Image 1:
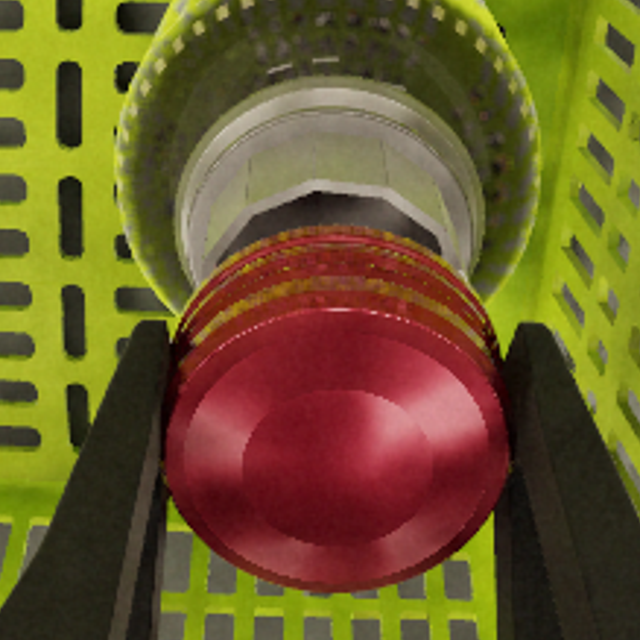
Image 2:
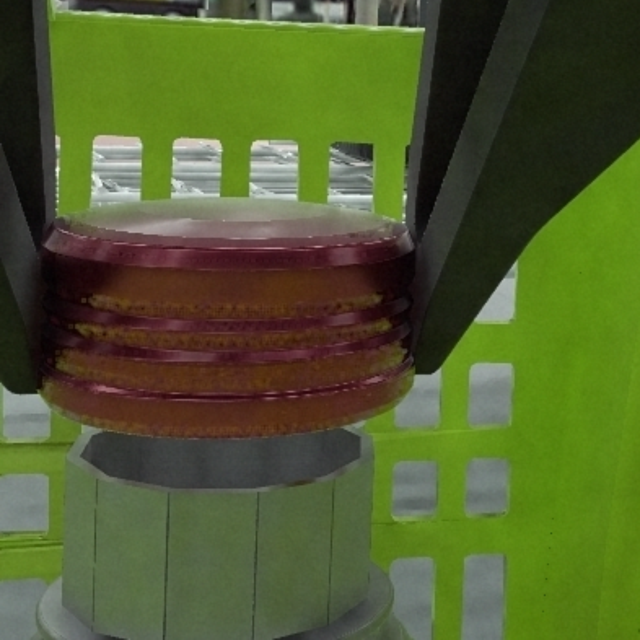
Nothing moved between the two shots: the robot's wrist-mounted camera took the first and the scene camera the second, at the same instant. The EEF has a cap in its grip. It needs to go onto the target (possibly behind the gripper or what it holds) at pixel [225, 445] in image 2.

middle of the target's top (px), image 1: (332, 307)
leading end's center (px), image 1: (333, 370)
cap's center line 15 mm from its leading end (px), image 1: (336, 443)
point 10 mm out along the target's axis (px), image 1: (334, 349)
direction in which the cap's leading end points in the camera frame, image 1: [-0.11, -0.54, 0.84]
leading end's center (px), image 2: (229, 393)
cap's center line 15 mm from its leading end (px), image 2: (234, 255)
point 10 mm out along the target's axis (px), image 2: (228, 357)
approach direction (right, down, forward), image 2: [-0.06, 0.99, 0.09]
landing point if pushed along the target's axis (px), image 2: (227, 457)
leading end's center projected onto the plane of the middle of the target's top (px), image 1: (332, 340)
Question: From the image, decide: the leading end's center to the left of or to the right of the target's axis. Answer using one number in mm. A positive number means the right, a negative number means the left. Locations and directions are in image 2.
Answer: +0.3
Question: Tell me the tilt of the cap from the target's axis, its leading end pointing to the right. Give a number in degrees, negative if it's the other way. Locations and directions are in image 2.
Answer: 0
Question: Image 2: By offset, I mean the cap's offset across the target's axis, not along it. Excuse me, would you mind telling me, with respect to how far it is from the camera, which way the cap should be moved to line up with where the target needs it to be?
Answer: Farther from the camera
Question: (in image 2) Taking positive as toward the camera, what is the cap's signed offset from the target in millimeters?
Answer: +4.6 mm
